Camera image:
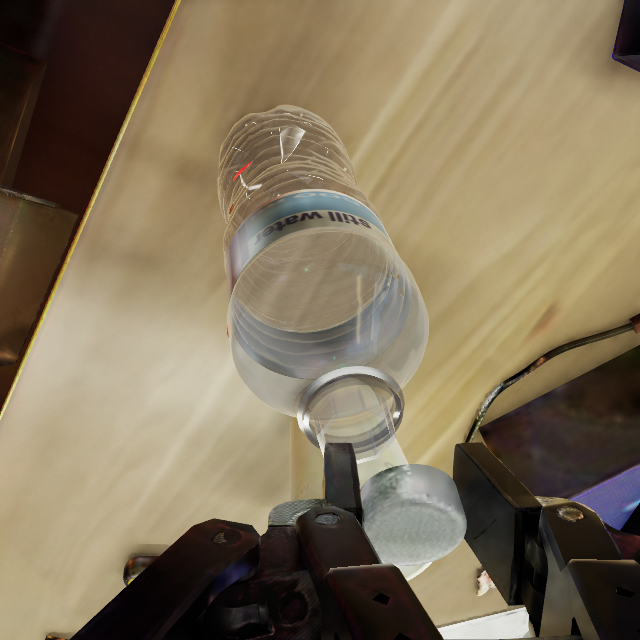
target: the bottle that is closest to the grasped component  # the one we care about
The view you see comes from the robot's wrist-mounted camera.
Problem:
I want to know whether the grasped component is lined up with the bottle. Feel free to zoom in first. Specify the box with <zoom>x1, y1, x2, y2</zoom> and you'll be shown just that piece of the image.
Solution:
<zoom>260, 350, 520, 610</zoom>
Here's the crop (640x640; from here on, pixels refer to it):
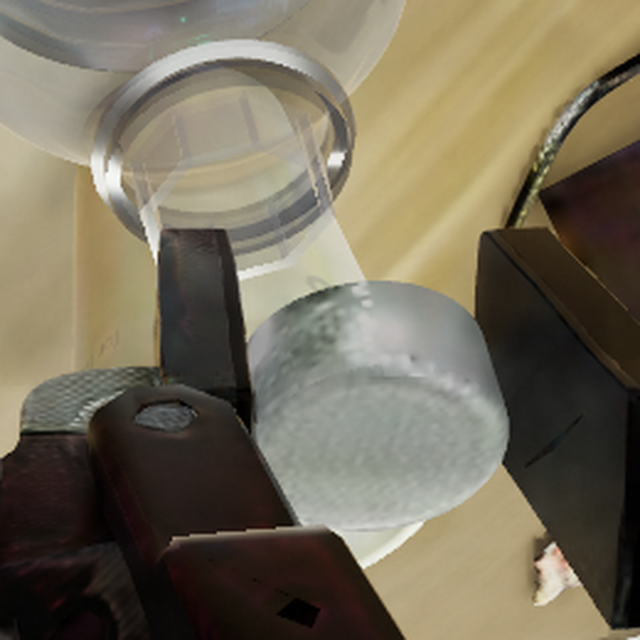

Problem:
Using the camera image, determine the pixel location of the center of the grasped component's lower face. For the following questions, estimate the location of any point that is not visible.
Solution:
[361, 367]

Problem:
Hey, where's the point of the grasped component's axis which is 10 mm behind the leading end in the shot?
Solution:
[379, 451]

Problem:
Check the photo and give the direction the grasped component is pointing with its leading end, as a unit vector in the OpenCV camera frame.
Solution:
[-0.07, -0.59, 0.81]

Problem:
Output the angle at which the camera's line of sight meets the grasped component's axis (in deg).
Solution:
52 degrees

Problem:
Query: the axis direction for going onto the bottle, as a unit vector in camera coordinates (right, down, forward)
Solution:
[-0.14, -0.58, 0.81]

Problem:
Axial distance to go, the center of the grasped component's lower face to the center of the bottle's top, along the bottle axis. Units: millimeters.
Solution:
14.8 mm

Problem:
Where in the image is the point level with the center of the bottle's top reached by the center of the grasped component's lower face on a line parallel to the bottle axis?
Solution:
[327, 260]

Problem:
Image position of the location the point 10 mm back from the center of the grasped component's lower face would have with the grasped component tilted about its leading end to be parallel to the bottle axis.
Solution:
[386, 450]

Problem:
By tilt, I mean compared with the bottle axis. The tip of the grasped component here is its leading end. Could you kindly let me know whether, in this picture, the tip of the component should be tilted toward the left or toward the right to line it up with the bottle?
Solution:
The tip should be tilted toward the left.

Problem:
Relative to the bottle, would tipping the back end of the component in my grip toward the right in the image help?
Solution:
Yes

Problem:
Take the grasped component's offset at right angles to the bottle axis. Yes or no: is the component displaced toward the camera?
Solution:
No

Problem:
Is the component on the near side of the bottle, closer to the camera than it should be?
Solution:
No

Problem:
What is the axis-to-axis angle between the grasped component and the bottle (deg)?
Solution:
4 degrees
